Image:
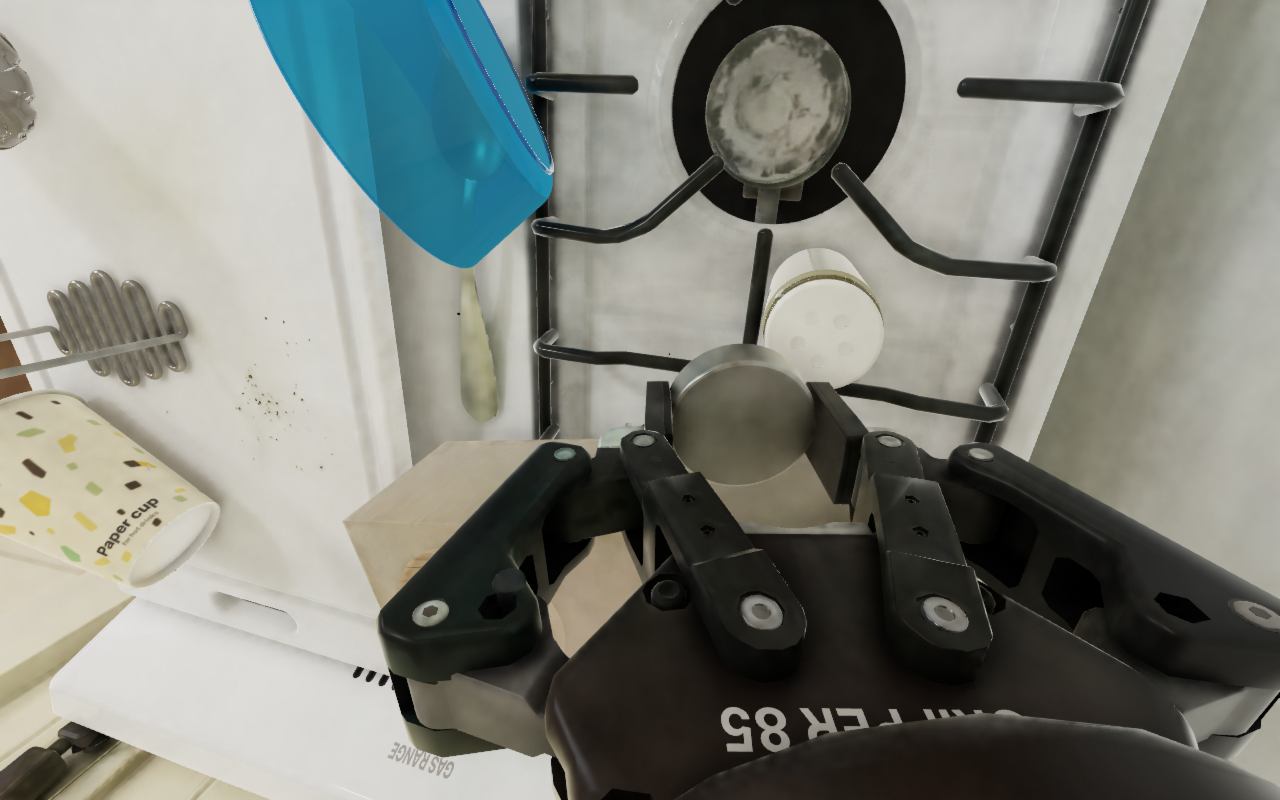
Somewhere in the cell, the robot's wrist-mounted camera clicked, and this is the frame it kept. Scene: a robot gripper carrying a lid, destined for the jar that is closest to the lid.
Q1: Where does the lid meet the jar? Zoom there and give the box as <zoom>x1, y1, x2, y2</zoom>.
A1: <zoom>600, 150, 990, 540</zoom>
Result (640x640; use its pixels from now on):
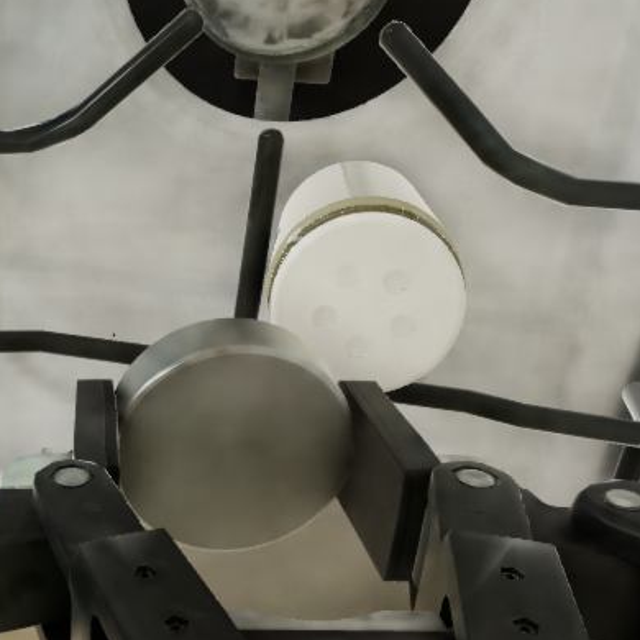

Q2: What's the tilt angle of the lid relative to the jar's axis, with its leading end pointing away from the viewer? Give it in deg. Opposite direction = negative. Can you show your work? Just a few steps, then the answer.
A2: If it were straight, the lid would be seen about 23° from end-on
It's seen about 32° from end-on
Its rear end leans 32 - 23 = 9° away from the viewer, so its leading end points toward the viewer
So: -9

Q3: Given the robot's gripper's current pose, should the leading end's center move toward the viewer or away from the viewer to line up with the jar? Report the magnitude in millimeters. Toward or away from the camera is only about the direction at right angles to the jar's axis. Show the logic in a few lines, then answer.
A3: Leading end at [221, 421], jar at [365, 309]
Gap along the axis ≈ 29.7 mm
Pushed straight on, it lands at [234, 372]
Its miss has a component of 67.5 px away from the viewer
Scale that way ≈ 4.37 px/mm
Offset = 67.5 / 4.37 = 15.4 mm
So: Toward, 15.4 mm

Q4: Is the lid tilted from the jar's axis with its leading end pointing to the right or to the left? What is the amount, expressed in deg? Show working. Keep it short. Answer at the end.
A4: Leading end at [221, 421]
10 mm back along its center line: [230, 448]
If it were straight, that would be at [216, 442]
The difference has a component of 13.6 px to the right
At about 5.47 px/mm, that's 13.6 / 5.47 = 2.5 mm
Its rear end leans asin(2.5 / 10) = 14° that way, so its leading end points to the left
So: Left, 14 degrees

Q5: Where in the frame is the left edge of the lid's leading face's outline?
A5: [108, 428]

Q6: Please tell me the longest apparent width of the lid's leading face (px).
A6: 231 px

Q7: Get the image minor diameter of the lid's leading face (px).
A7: 194 px

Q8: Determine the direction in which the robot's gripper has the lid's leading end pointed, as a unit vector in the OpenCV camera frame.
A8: [0.01, -0.49, 0.87]

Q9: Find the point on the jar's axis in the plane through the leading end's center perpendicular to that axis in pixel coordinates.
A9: [373, 352]

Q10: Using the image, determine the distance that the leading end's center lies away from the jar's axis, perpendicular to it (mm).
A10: 30.9 mm
